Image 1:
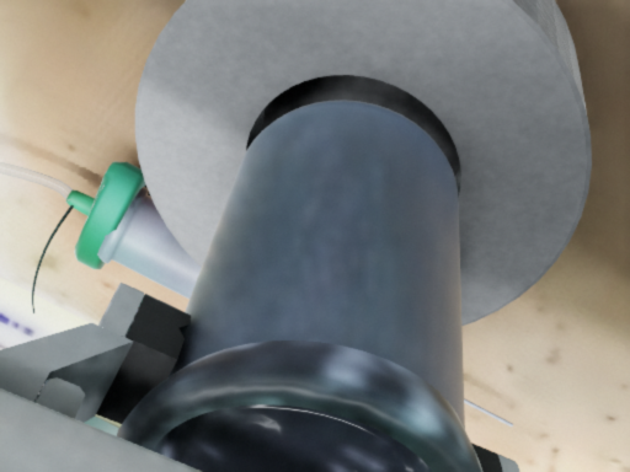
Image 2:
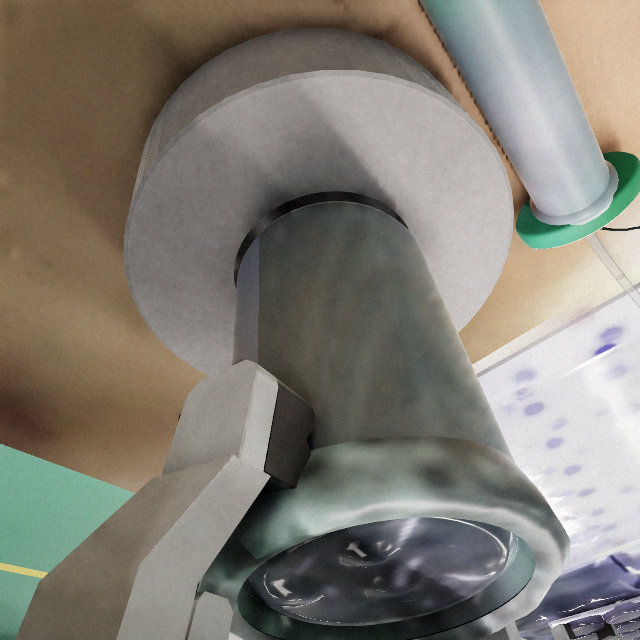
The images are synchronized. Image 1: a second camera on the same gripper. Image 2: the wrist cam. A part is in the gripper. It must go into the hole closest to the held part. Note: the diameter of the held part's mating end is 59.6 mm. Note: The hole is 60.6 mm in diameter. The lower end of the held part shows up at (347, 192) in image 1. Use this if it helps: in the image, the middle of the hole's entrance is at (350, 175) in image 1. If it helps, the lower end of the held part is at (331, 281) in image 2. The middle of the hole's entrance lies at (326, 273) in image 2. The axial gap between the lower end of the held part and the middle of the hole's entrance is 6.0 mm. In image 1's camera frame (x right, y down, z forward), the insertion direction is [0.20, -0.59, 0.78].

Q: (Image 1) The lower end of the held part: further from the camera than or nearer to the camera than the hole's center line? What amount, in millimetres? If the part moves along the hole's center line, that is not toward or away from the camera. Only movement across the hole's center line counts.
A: further, 1.5 mm
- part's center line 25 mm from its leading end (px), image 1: (337, 250)
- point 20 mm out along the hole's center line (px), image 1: (337, 216)
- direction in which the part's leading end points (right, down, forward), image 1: [0.13, -0.62, 0.77]
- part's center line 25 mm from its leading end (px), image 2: (340, 333)
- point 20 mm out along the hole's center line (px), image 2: (336, 314)
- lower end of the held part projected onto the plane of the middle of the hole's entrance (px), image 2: (328, 270)
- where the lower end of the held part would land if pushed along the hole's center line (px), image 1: (350, 180)
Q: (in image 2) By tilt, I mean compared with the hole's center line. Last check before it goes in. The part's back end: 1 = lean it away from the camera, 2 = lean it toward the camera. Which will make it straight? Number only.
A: 1
